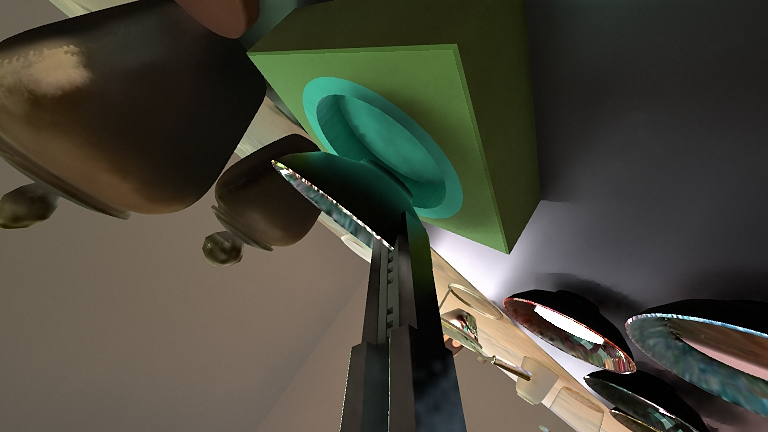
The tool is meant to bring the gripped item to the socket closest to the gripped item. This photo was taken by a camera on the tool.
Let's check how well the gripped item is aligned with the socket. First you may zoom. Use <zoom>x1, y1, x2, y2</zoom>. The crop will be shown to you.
<zoom>270, 0, 610, 340</zoom>
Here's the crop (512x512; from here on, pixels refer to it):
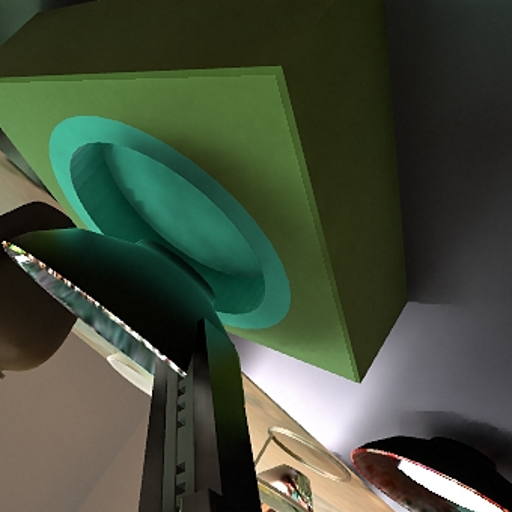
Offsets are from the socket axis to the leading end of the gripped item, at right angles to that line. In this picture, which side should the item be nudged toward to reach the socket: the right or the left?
It should be nudged toward the left.
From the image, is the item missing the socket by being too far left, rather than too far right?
No
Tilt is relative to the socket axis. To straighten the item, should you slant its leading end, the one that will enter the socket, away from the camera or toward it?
away
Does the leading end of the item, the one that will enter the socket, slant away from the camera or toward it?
toward
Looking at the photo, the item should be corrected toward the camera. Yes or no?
No
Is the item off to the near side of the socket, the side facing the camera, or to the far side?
near
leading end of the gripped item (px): (177, 271)
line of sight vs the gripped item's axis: 76°
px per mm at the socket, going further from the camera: 1.3
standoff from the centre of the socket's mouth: 7.1 mm
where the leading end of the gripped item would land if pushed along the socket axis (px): (190, 254)
